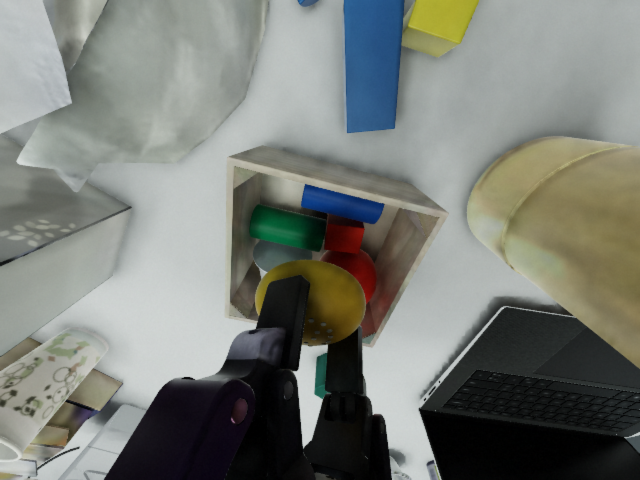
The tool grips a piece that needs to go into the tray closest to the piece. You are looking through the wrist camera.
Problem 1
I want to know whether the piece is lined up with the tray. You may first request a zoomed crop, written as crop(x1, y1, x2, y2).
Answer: crop(100, 60, 470, 430)
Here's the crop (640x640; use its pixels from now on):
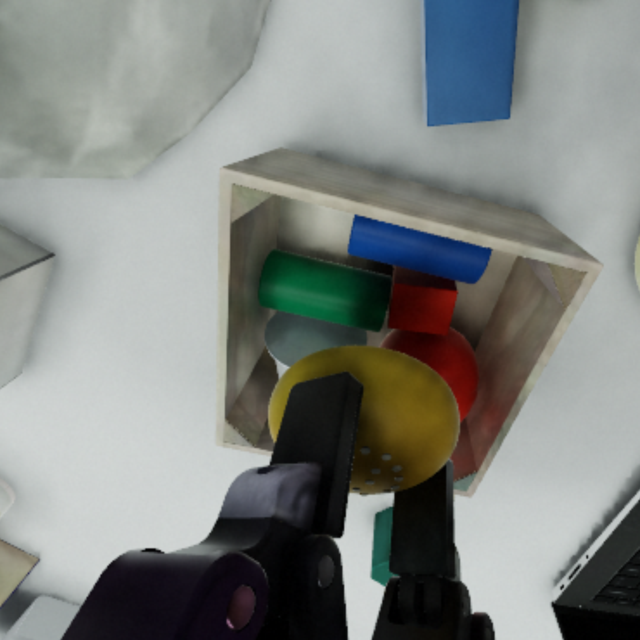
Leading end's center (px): [365, 409]
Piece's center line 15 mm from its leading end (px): [360, 446]
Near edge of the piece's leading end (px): [371, 343]
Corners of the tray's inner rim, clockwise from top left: [231, 182], [591, 272], [466, 491], [223, 442]
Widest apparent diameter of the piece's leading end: 181 px
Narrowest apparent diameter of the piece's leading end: 114 px
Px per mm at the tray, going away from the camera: 1.9
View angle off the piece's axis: 53 degrees
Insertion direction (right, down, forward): [0.05, -0.49, 0.87]
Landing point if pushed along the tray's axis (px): [369, 374]

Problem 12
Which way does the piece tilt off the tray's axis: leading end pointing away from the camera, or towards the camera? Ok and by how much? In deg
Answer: 8 degrees towards

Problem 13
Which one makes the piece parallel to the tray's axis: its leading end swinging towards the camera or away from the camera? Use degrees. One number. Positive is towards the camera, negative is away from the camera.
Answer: -8

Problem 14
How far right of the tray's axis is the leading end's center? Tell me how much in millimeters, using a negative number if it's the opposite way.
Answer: -3
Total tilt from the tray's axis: 8 degrees
